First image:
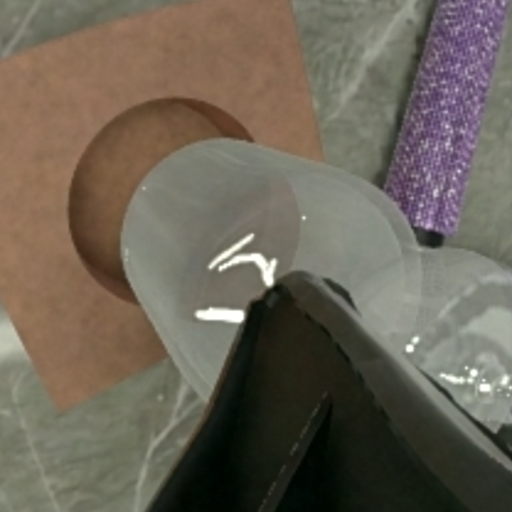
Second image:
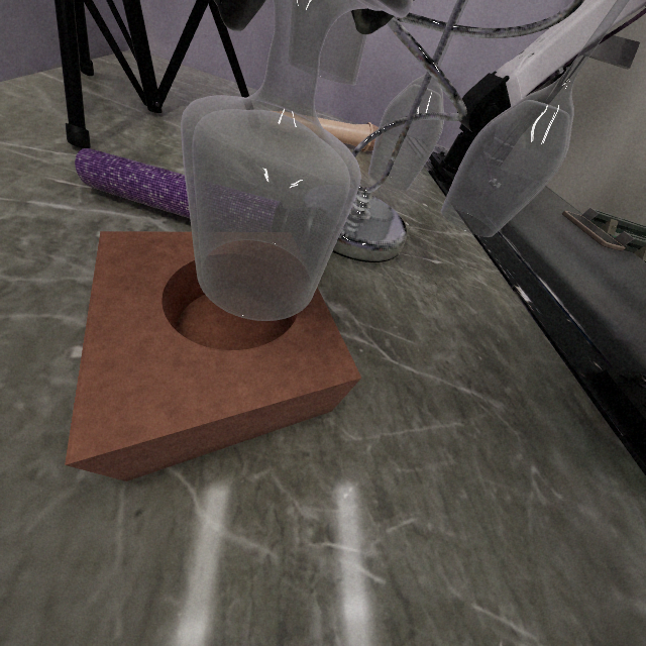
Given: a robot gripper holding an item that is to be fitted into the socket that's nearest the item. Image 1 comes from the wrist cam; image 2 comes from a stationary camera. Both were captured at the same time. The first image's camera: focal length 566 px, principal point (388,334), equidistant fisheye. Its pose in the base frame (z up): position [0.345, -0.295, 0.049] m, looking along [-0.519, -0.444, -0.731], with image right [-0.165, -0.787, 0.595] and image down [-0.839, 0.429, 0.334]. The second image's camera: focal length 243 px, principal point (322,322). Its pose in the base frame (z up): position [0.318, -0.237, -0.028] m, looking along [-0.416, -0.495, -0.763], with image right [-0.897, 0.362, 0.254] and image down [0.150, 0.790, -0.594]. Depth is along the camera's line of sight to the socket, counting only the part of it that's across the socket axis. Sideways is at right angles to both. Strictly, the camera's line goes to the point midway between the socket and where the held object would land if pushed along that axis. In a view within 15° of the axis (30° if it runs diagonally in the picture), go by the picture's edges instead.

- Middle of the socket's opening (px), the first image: (173,205)
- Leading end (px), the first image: (217,237)
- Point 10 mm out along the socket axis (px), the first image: (182,209)
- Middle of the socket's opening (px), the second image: (236,295)
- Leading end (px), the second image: (260,275)
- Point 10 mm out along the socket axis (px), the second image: (236,282)
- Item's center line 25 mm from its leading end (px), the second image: (265,240)
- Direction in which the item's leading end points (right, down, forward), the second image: [-0.31, 0.57, 0.76]
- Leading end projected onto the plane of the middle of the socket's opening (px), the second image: (259,279)
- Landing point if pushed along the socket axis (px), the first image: (214,235)

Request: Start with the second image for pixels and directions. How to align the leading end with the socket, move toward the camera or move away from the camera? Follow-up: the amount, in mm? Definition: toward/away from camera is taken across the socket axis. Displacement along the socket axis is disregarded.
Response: 13.6 mm toward

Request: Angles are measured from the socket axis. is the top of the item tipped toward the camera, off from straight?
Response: yes

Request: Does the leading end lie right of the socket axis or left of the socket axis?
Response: Right

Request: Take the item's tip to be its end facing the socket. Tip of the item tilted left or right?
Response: Left

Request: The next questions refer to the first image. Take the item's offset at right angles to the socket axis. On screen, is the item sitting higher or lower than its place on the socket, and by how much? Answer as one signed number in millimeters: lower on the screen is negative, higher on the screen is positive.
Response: -2.5 mm

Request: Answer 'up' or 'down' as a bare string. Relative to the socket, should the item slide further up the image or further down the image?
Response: up
